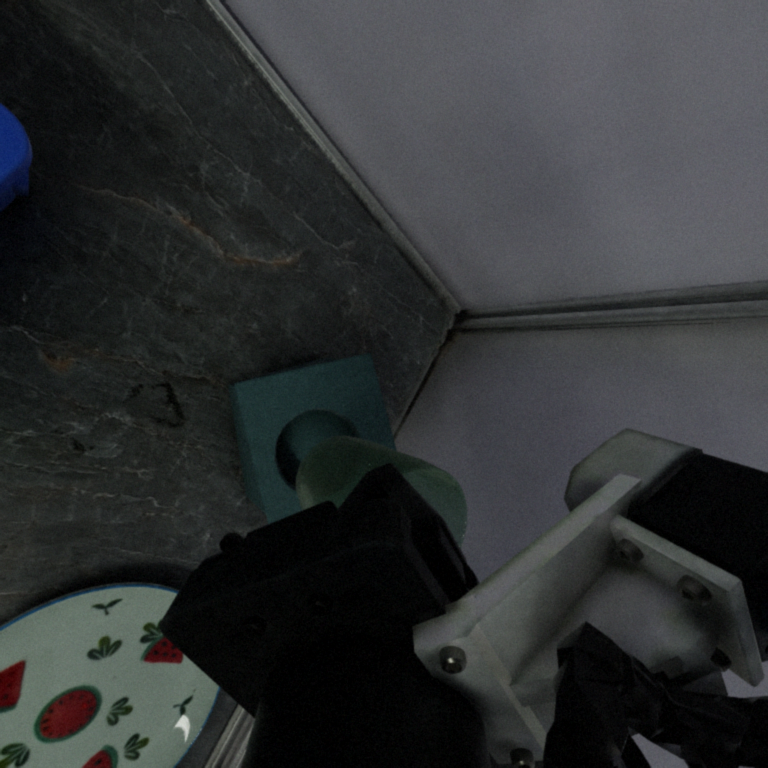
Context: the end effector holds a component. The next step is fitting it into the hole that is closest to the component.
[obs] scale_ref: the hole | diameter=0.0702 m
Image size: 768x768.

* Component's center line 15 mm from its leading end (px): (344,482)
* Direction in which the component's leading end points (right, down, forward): [-0.53, -0.19, 0.83]
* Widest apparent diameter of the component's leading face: 85 px
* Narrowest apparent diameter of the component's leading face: 67 px
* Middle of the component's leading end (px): (334,474)
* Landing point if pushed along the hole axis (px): (330,470)

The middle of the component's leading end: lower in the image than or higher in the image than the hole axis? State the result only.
Lower

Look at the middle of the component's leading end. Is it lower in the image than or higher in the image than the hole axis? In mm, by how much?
Lower, 14 mm
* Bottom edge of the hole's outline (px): (319,497)

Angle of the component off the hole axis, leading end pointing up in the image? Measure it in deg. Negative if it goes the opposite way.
17

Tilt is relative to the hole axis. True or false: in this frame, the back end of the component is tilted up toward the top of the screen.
False
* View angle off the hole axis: 5 degrees

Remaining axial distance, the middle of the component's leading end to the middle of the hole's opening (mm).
Can't tell exactly from nearly end-on: about 15 to 47 mm. A side view would settle it.
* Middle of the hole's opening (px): (320,452)
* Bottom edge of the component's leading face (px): (329,513)

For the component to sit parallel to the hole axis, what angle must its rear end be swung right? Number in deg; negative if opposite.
-19
